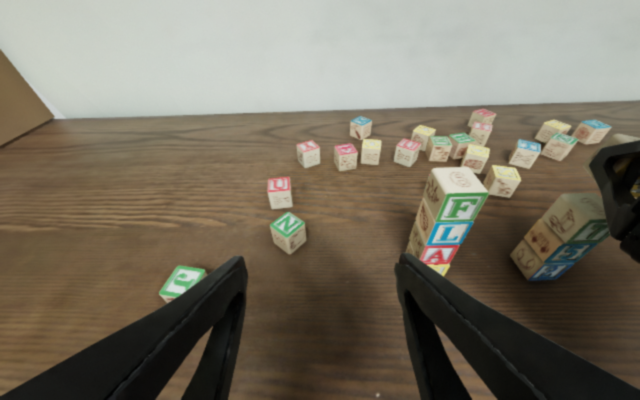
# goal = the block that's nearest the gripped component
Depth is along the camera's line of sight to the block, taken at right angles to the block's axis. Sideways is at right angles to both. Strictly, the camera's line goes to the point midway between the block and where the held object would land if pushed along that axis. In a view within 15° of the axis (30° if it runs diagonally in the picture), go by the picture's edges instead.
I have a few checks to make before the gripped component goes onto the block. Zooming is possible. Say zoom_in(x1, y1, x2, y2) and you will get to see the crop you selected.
zoom_in(500, 140, 640, 280)
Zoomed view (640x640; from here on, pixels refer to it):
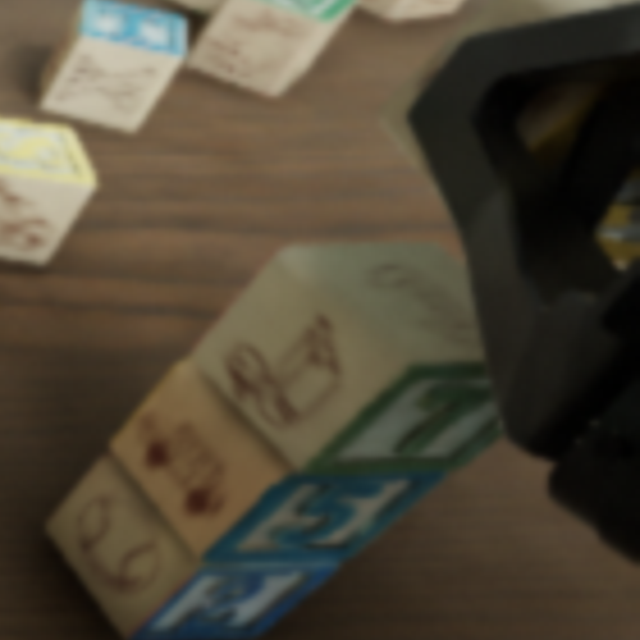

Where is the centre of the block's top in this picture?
(428,297)

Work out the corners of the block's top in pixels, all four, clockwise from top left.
(279,243), (438,238), (595,358), (417,364)

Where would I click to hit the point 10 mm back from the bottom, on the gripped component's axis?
(564,143)

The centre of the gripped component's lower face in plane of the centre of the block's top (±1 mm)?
No

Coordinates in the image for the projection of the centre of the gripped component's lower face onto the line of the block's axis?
(515,210)

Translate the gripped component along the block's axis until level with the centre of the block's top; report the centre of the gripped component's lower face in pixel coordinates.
(421,278)

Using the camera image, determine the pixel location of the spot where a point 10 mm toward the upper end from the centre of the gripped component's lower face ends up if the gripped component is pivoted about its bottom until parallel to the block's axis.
(554,142)

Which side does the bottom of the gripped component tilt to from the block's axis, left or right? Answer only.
Left

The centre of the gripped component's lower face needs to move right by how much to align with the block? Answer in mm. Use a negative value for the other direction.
+2.5

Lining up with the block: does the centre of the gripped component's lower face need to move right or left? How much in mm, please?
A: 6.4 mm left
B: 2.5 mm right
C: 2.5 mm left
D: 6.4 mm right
B

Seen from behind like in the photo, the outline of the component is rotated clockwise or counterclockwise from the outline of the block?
clockwise

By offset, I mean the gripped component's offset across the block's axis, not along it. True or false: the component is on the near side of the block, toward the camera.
False

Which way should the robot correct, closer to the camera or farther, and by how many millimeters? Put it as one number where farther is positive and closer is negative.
-4.9 mm
